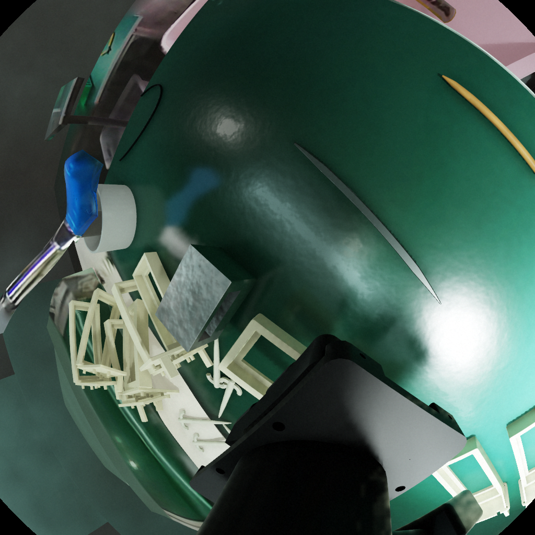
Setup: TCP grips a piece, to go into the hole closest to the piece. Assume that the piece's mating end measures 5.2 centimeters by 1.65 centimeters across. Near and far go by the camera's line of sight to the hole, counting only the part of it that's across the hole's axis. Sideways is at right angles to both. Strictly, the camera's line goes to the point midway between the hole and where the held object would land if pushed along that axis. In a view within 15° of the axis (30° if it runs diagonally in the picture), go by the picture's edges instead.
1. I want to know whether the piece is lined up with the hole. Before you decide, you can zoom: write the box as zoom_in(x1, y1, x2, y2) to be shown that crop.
zoom_in(150, 260, 300, 410)
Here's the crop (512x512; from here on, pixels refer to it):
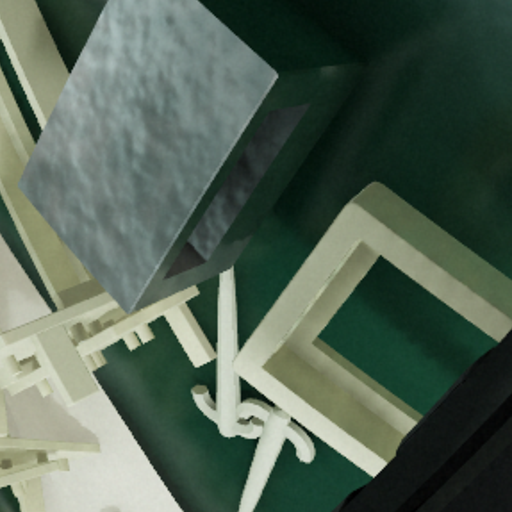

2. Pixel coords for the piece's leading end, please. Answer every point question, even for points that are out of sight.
(299, 275)

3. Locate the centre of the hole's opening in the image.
(234, 194)

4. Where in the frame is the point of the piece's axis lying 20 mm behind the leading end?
(372, 332)

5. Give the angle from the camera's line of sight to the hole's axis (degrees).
71

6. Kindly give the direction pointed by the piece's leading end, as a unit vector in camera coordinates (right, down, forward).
[-0.79, -0.58, 0.17]

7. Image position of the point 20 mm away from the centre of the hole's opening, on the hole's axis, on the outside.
(294, 251)

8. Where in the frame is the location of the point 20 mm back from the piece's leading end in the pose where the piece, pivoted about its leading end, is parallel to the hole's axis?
(367, 337)

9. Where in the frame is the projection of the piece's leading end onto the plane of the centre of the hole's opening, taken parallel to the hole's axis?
(215, 194)

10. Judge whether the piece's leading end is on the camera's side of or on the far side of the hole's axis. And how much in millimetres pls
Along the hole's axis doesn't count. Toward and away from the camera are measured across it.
9.4 mm to the camera's side

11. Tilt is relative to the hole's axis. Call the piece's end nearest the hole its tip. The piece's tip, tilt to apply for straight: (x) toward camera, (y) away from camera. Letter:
y

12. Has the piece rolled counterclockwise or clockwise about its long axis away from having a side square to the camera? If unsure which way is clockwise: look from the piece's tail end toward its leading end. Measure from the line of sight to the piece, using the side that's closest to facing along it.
Counterclockwise

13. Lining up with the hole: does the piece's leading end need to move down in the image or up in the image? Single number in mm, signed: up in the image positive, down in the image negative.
+3.1

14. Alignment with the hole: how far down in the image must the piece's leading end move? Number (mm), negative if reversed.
-3.1

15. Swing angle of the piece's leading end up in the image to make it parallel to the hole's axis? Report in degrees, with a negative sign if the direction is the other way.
+5

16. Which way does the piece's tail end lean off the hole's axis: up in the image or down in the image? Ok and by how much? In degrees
5° up
